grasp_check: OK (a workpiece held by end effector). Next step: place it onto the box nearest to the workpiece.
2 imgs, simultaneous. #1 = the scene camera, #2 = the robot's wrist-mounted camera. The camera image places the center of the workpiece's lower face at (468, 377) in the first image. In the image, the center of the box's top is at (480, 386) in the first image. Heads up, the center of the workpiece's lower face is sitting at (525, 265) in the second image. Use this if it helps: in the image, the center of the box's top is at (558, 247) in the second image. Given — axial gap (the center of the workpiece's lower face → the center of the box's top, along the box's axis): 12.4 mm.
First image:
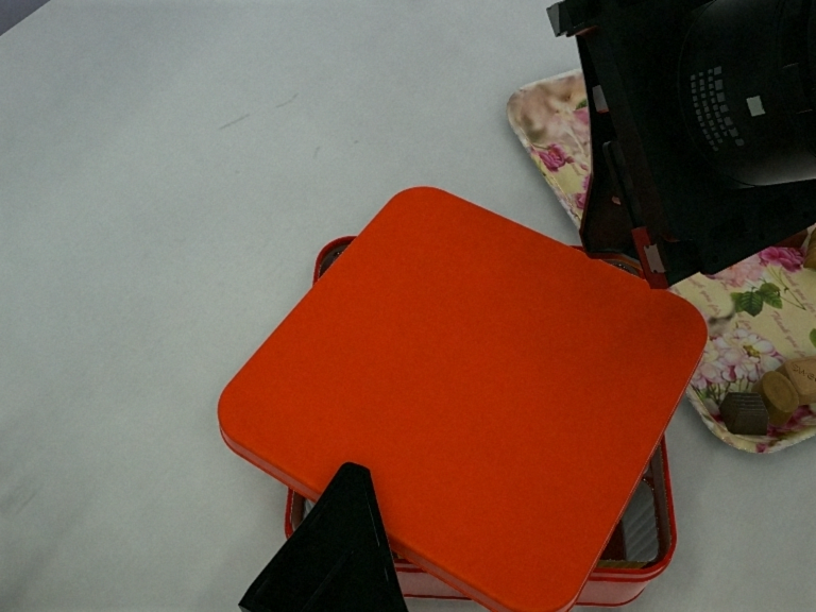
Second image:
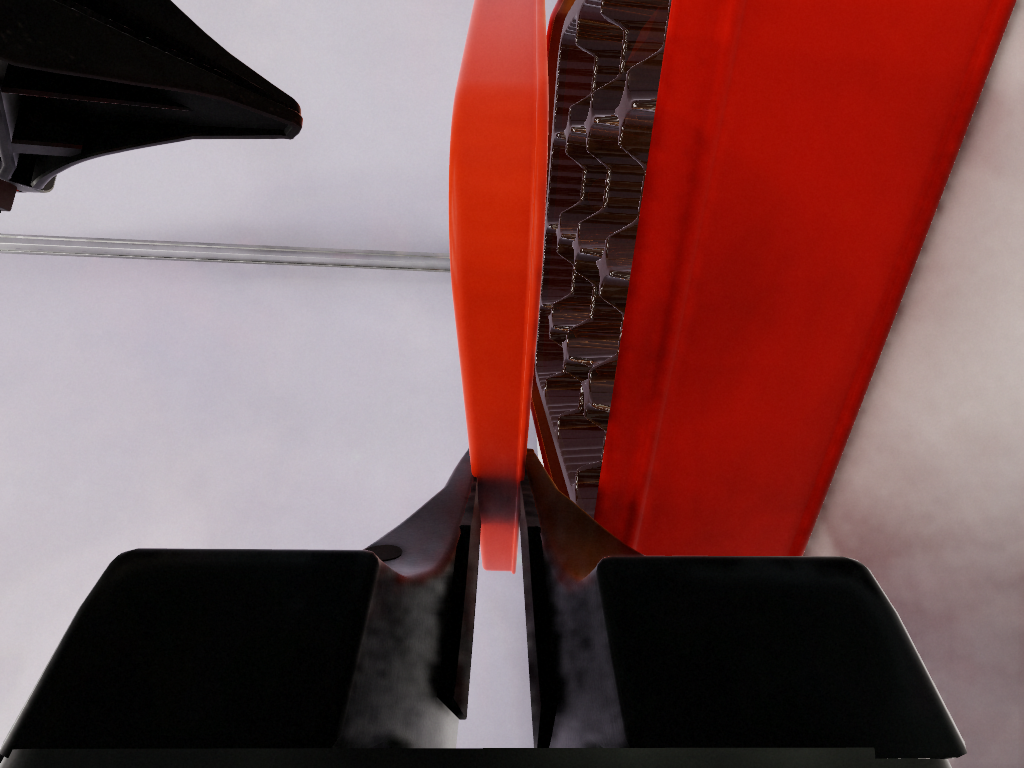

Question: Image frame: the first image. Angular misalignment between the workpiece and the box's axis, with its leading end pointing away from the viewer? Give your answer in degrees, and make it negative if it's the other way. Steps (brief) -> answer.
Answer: If it were straight, the workpiece would be seen about 27° from end-on
It's seen about 32° from end-on
Its tail end leans 32 - 27 = 5° away from the viewer, so its leading end points toward the viewer
Answer: -5
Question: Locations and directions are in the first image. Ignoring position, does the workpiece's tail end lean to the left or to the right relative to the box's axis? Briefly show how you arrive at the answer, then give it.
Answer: Leading end at (468, 377)
10 mm back along its center line: (469, 366)
If it were straight, that would be at (470, 368)
The difference has a component of 0.8 px to the left
At about 2.06 px/mm, that's 0.8 / 2.06 = 0.4 mm
Its tail end leans asin(0.4 / 10) = 2° that way, so its leading end points to the right
Answer: Left
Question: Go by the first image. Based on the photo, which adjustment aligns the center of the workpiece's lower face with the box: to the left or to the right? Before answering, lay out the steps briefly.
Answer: Leading end at (468, 377), box at (480, 386)
Gap along the axis ≈ 12.4 mm
Pushed straight on, it lands at (466, 388)
Its miss has a component of 13.3 px to the left
Scale that way ≈ 1.97 px/mm
Offset = 13.3 / 1.97 = 6.8 mm
Answer: Right
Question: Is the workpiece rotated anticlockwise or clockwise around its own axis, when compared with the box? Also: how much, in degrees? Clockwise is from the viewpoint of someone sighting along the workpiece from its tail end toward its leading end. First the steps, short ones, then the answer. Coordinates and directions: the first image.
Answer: Across its leading end, its midline runs from (314, 297) to (645, 469)
Matched to the box, that would run from (280, 371) to (659, 384)
So it's rolled about 30° clockwise
Answer: 30° clockwise
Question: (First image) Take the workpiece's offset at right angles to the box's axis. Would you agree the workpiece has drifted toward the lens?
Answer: Yes
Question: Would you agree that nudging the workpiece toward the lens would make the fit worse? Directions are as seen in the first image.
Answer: Yes
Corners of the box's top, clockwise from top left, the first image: (318, 233), (643, 247), (683, 577), (279, 557)
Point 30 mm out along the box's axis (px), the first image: (486, 358)
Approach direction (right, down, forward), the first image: [-0.02, 0.53, 0.85]
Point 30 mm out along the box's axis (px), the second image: (480, 244)
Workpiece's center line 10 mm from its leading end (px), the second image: (499, 265)
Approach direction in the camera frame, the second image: [1.00, 0.02, 0.09]
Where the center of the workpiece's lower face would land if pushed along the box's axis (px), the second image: (557, 267)
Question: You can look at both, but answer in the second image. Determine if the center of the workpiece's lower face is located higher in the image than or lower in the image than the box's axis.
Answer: Lower
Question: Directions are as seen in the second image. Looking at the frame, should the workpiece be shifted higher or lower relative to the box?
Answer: Higher
